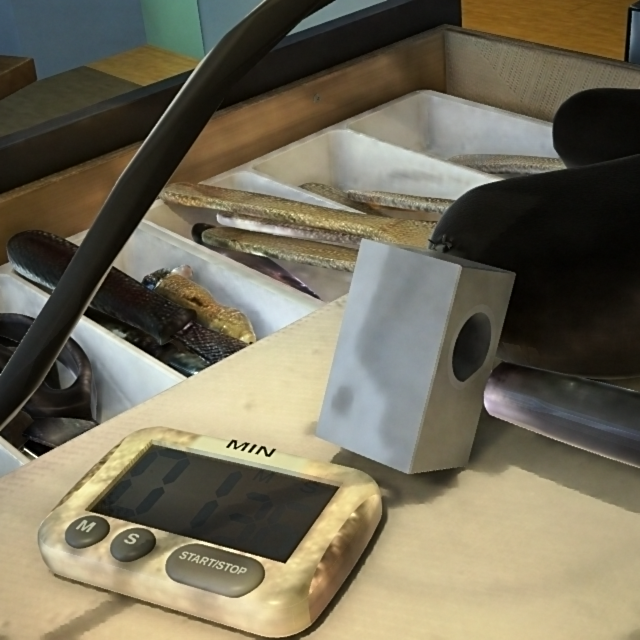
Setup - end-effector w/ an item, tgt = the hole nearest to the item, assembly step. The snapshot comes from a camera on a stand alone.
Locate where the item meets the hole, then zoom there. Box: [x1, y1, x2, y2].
[310, 210, 640, 540]
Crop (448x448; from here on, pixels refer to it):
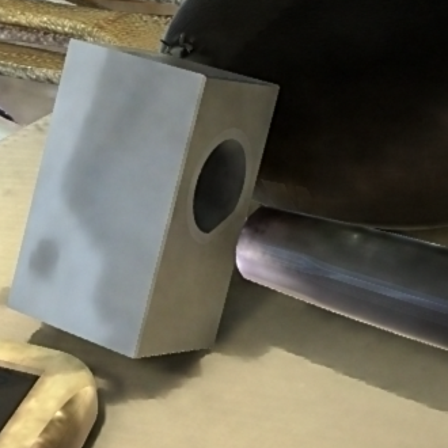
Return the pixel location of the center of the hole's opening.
[220, 186]
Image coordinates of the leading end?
[253, 241]
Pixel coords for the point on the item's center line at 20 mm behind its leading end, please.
[340, 266]
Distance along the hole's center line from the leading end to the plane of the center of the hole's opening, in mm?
9.0 mm
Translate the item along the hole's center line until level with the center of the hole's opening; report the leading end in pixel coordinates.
[216, 228]
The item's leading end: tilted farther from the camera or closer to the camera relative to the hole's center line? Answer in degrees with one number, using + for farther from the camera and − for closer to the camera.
0.9
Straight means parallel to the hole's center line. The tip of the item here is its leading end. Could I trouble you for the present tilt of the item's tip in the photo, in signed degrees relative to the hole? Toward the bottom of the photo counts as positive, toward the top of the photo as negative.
+2.0°
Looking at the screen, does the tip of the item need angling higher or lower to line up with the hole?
Higher
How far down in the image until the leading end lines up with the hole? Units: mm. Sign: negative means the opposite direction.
-8.6
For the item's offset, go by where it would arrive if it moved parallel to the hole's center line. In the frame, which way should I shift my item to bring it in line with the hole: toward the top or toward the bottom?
top
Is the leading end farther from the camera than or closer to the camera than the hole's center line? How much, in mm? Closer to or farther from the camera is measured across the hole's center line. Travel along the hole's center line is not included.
4.5 mm farther
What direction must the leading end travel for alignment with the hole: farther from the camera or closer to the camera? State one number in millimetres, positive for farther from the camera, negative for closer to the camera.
-4.5
